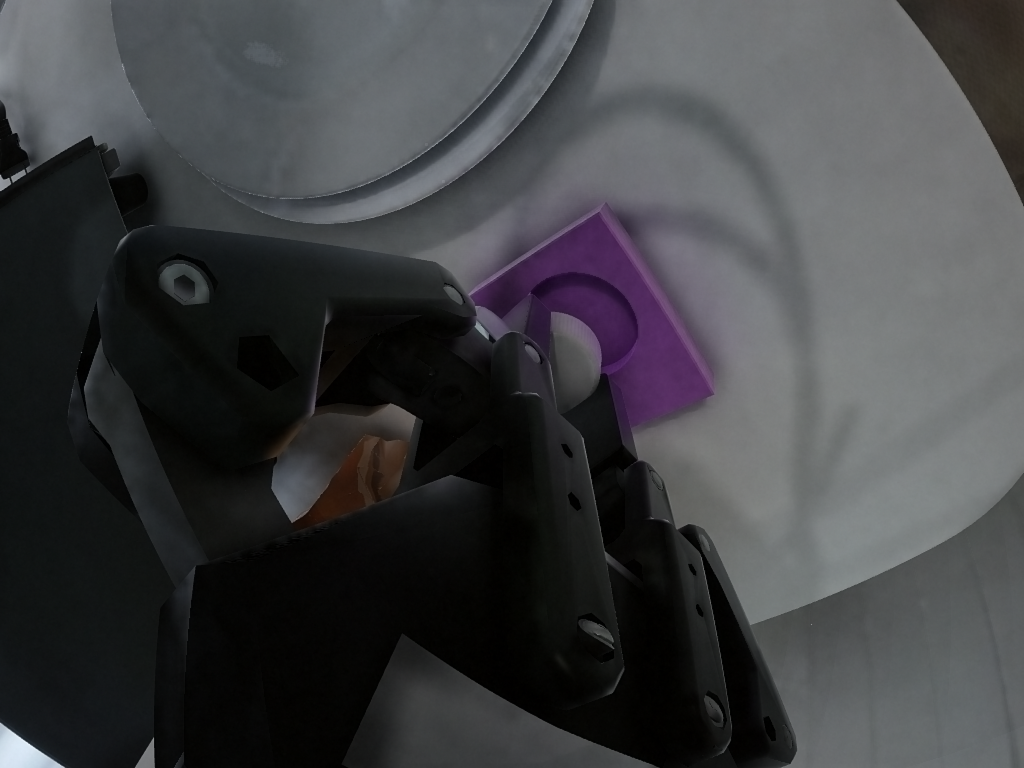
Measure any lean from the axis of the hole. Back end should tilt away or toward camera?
away
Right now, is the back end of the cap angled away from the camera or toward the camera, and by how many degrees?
Toward the camera, 5 degrees
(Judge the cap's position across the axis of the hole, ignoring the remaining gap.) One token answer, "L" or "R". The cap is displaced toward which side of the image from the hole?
L
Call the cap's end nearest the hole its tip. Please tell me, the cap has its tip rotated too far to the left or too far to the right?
Too far to the left.
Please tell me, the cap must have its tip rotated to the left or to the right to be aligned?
To the right.
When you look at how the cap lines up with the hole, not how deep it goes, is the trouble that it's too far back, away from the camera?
Yes
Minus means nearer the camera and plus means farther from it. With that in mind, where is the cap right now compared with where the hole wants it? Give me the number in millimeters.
+9.5 mm
